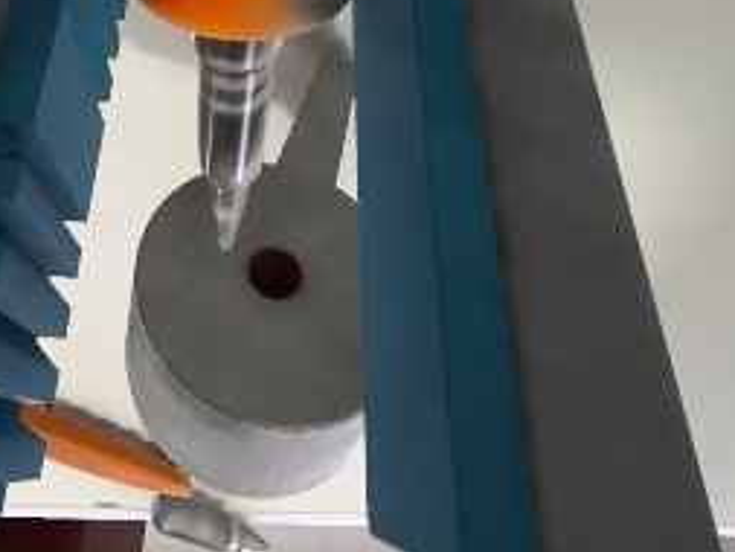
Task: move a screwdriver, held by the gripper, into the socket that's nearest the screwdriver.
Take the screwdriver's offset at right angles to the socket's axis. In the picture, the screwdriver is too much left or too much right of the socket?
Too much left

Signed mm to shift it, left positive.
-7.3 mm

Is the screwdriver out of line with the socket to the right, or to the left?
left

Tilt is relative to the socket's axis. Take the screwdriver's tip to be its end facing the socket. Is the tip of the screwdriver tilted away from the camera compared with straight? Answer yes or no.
yes

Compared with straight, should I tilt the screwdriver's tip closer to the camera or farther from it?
Closer to the camera.

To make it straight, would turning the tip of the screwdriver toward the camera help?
Yes

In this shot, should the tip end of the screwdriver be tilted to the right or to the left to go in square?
It should be tilted to the left.

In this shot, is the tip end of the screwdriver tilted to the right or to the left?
It's tilted to the right.

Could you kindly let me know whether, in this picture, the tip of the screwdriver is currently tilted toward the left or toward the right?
The tip is tilted toward the right.
